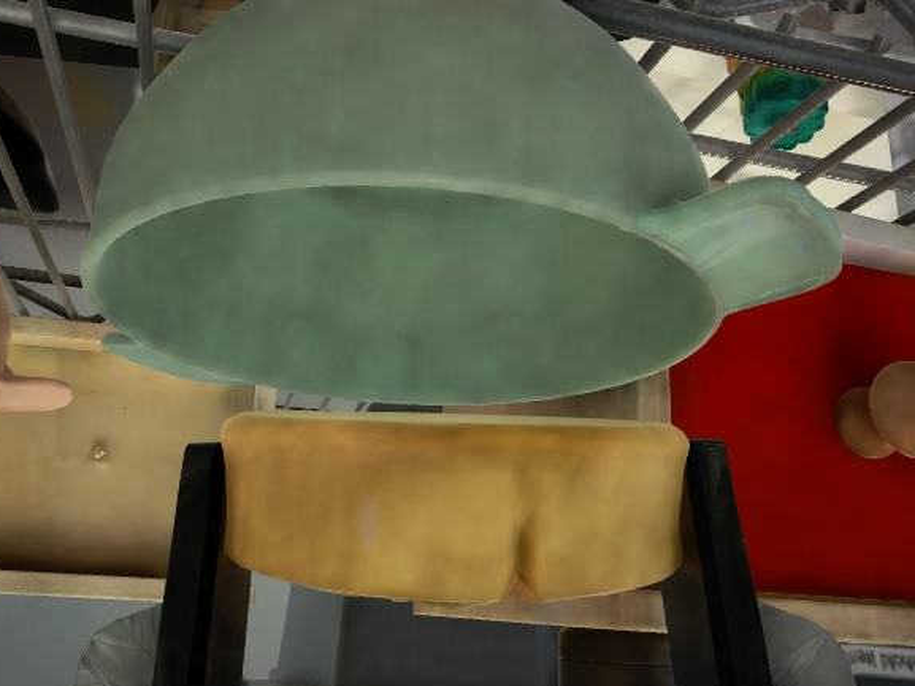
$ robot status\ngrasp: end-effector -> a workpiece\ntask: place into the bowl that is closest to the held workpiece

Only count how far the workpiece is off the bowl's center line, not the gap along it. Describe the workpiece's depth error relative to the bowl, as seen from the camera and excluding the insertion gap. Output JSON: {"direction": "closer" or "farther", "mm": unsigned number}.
{"direction": "closer", "mm": 22}

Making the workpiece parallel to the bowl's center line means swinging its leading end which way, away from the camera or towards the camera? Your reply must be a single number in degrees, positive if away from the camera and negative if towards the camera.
14.1

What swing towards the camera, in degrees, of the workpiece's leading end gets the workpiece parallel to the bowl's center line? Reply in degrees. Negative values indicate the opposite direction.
-14.1

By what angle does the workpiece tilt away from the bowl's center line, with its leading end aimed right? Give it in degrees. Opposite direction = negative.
-1.0

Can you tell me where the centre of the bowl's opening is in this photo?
[399, 329]

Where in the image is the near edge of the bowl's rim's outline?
[392, 184]

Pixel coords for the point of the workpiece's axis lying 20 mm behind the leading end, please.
[449, 539]

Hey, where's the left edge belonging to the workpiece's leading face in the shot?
[231, 411]

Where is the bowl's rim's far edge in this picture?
[403, 400]

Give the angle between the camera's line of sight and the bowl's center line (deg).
71.1

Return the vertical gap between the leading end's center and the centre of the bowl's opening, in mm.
22

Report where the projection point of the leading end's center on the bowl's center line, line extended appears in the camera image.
[394, 440]

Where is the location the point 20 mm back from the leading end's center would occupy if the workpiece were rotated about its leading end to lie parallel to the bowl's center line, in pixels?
[448, 540]

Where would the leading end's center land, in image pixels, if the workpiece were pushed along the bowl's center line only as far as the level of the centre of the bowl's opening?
[456, 289]

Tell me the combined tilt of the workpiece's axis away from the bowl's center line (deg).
14.2
